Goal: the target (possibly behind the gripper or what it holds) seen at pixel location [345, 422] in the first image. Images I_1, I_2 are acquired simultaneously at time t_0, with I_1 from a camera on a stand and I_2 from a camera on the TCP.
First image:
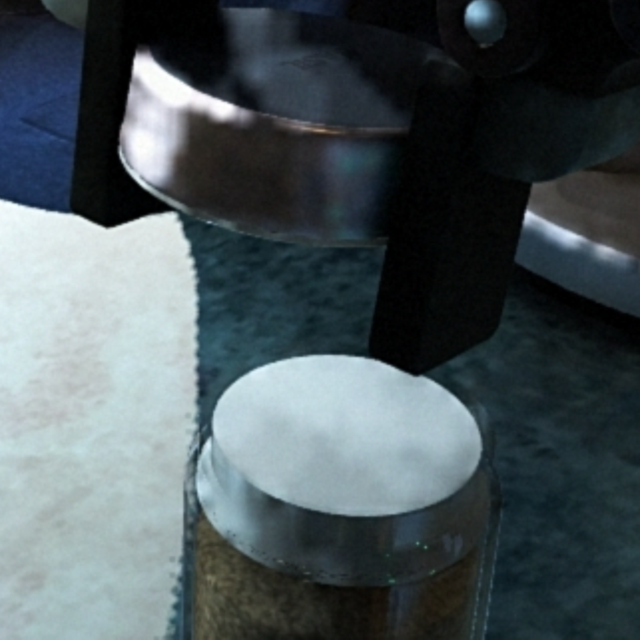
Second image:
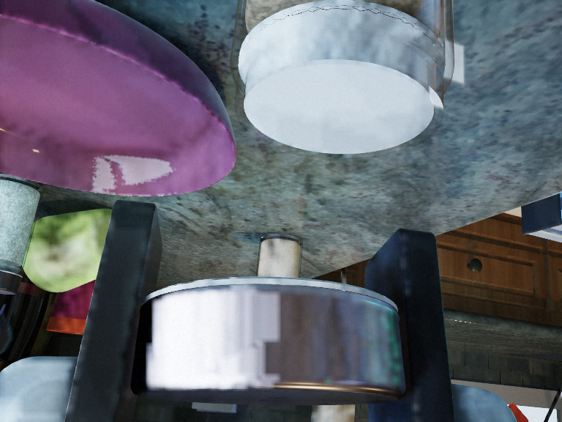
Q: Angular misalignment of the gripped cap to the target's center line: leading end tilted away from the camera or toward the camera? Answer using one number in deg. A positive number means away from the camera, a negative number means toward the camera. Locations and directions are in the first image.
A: -3.5
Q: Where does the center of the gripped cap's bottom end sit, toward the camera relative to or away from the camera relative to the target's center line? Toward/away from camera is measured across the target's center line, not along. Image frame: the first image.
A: Away
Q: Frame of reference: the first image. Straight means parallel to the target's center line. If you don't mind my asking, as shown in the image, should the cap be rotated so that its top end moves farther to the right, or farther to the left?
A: Its top end should move 6.7° farther to the left.
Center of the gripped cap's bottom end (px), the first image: (289, 168)
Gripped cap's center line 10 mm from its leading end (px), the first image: (302, 97)
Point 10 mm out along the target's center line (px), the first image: (349, 361)
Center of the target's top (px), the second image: (336, 120)
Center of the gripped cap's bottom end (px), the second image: (269, 311)
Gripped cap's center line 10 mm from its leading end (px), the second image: (268, 370)
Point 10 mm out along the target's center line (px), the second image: (332, 167)
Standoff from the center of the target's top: 37.7 mm
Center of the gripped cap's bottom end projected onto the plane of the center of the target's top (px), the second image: (289, 121)
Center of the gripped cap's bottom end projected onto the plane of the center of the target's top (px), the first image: (278, 408)
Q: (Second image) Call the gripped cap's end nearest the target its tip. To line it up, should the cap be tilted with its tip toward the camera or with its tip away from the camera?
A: Tilt it 5.9° with its tip toward the camera.
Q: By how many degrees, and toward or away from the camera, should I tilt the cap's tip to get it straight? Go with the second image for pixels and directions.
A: 5.9 degrees, toward the camera.
